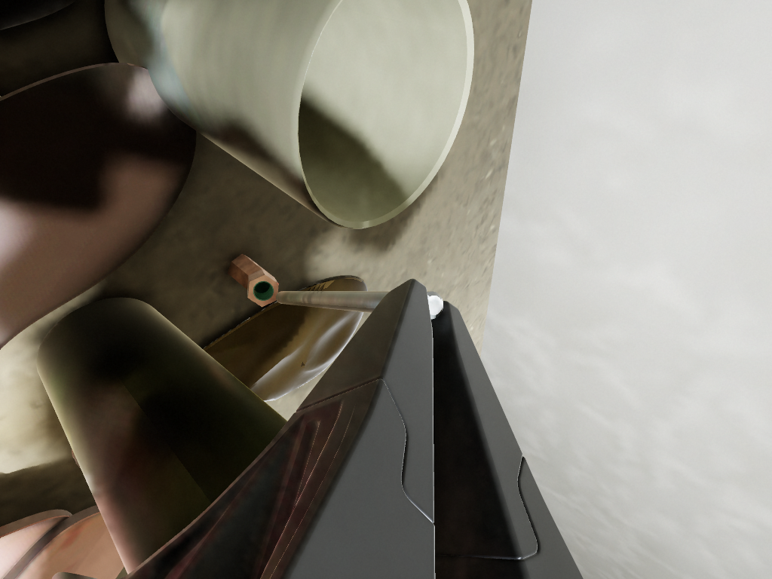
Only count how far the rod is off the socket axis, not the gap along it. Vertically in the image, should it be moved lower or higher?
Higher
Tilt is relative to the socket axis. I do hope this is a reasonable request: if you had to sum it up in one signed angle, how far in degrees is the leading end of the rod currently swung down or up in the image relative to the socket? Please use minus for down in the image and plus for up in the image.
-7°
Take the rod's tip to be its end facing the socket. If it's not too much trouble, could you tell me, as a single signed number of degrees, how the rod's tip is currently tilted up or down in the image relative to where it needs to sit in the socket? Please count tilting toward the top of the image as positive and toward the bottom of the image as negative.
-7°
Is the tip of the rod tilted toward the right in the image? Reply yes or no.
no
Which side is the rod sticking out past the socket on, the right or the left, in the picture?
right
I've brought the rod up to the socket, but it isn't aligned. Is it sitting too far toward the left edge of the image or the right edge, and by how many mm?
The right edge, 8.5 mm
